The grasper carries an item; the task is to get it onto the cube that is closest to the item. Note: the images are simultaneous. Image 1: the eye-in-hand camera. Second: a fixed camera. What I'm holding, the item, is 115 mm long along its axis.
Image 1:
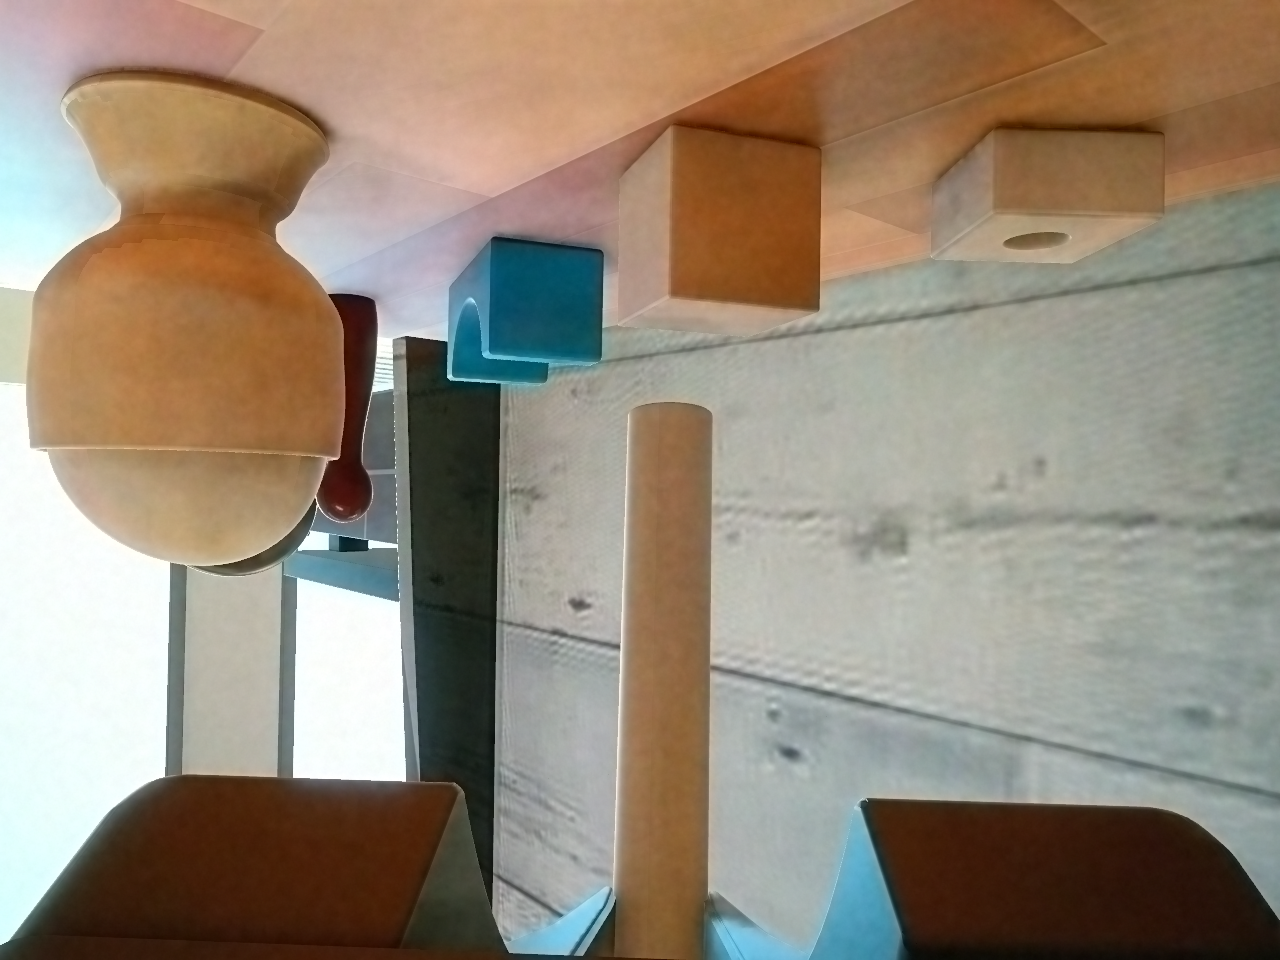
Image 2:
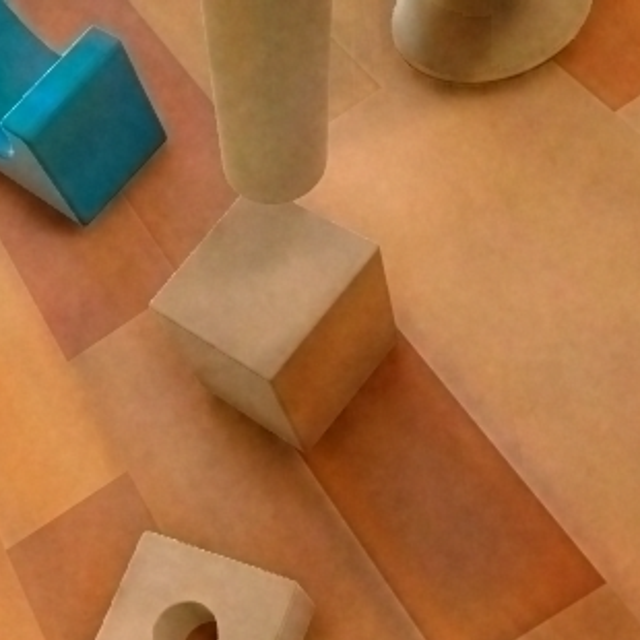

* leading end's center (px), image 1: (670, 413)
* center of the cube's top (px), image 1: (713, 319)
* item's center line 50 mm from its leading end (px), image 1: (667, 695)
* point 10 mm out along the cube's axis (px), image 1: (713, 372)
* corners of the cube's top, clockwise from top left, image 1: (615, 326), (669, 297), (822, 312), (749, 337)
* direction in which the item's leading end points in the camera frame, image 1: [0.02, -0.98, 0.21]
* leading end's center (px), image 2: (275, 161)
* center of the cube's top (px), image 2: (259, 275)
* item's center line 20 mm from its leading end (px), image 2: (266, 55)
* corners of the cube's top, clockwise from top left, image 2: (251, 179), (382, 243), (269, 382), (145, 304)
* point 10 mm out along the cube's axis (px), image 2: (243, 237)
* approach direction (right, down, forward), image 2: [0.29, 0.35, 0.89]
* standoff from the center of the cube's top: 18.2 mm
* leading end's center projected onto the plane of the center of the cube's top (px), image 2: (300, 238)
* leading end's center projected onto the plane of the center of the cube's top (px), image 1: (671, 314)

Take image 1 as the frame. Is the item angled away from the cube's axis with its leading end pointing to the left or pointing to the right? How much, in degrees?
left, 1°

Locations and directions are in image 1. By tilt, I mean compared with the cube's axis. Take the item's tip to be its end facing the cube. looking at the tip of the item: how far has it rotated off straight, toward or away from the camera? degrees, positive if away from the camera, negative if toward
+11°

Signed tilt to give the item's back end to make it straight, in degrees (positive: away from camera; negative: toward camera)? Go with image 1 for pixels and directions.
+11°

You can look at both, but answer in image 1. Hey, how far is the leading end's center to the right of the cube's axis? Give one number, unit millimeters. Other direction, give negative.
-7.8

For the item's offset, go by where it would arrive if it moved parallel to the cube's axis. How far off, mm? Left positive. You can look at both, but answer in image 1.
7.8 mm

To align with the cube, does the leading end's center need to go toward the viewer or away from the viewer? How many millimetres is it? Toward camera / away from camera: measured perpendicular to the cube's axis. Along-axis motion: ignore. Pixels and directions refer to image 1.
away, 5.0 mm

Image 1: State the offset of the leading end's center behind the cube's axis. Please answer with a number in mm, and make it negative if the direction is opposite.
-5.0

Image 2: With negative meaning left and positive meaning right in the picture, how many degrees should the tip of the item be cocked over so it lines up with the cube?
9°
